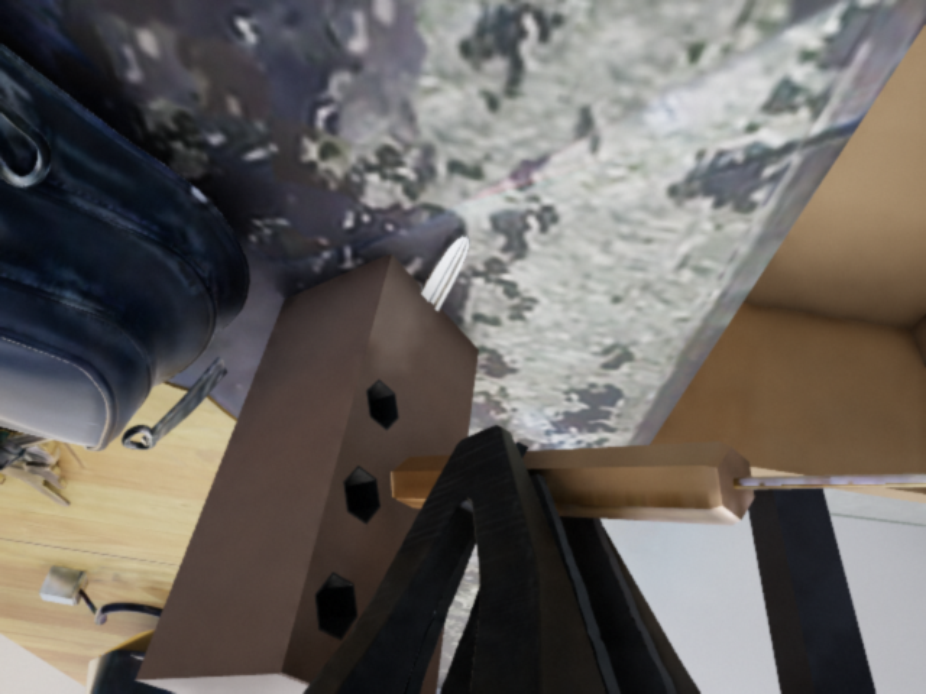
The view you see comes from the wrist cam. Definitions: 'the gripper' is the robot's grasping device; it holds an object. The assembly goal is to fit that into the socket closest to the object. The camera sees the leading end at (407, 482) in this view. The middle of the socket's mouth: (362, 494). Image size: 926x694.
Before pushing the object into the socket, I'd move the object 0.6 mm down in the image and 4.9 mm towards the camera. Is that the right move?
Not yet. Tilt the object's tail end 6.7° up in the image and 20.7° away from the camera, pivoting on its leading end. Then make that move, and push it straight in.

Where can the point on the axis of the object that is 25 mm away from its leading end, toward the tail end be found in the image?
(478, 482)

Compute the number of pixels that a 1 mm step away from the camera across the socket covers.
2.9

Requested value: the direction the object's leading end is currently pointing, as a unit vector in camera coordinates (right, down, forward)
[-0.62, 0.16, 0.77]

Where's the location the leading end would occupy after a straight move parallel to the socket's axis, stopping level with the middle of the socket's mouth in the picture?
(375, 489)

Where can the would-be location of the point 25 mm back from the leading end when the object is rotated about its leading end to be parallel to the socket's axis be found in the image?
(503, 461)

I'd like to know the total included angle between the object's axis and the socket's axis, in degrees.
21.7
